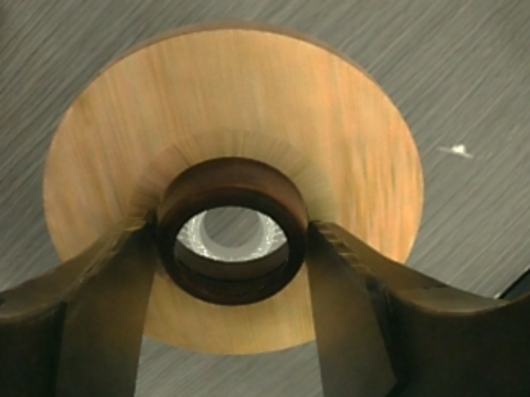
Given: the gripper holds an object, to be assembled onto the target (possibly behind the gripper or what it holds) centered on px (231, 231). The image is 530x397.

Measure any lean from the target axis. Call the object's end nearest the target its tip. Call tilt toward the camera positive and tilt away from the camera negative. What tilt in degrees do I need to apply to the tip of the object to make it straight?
-15°

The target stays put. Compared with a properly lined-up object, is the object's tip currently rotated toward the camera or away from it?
The tip is rotated 15° toward the camera.

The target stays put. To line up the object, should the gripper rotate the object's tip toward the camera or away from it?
Rotate the tip 15° away from the camera.

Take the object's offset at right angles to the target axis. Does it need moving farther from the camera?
Yes.

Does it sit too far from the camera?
No.
